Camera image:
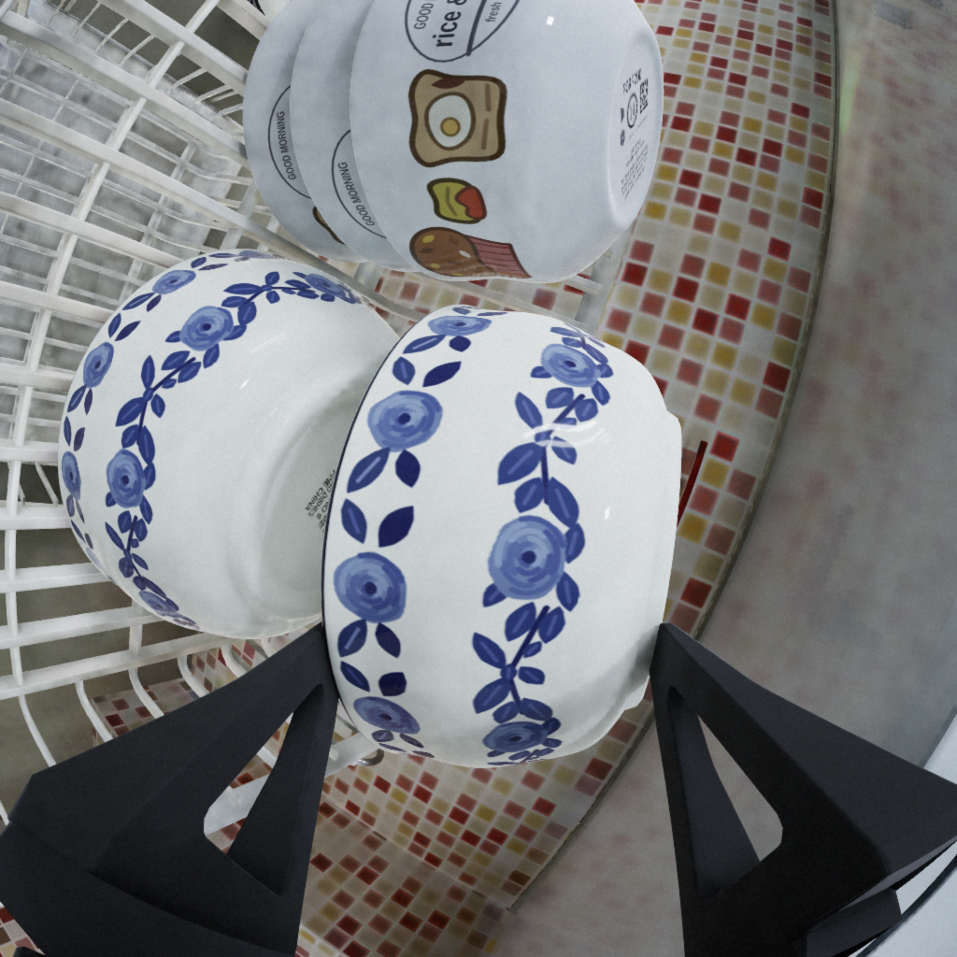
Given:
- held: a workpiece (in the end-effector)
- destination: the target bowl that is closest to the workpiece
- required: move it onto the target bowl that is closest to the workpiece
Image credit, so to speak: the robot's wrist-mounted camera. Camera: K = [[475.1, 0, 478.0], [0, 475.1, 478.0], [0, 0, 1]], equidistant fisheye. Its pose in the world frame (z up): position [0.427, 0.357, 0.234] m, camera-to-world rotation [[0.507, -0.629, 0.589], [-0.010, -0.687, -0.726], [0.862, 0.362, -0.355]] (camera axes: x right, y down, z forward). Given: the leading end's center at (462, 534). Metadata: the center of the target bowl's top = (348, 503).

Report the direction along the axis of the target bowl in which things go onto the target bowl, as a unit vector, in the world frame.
[0.00, 0.00, -1.00]
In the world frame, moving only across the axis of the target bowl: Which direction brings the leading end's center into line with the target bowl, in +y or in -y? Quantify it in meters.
0.0155 m +y
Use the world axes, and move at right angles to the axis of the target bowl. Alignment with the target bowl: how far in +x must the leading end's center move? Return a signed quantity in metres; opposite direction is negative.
-0.0182
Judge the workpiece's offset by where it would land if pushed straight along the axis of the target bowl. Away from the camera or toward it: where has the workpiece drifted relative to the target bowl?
Away from it
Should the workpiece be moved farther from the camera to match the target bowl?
No
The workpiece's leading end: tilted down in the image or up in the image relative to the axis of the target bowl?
down
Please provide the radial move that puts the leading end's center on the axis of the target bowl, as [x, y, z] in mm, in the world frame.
[-18.2, 15.5, 0.0]
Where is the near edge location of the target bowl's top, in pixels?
(261, 461)
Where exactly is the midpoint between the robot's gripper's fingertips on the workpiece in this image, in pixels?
(496, 647)
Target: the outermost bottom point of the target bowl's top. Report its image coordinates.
(292, 622)
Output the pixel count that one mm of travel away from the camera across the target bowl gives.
1.7
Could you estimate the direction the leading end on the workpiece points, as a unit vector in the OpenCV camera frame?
[-0.93, -0.10, 0.36]
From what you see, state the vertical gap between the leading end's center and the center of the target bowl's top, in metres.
0.0330
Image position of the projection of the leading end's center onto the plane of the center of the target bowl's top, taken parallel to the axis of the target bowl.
(388, 498)
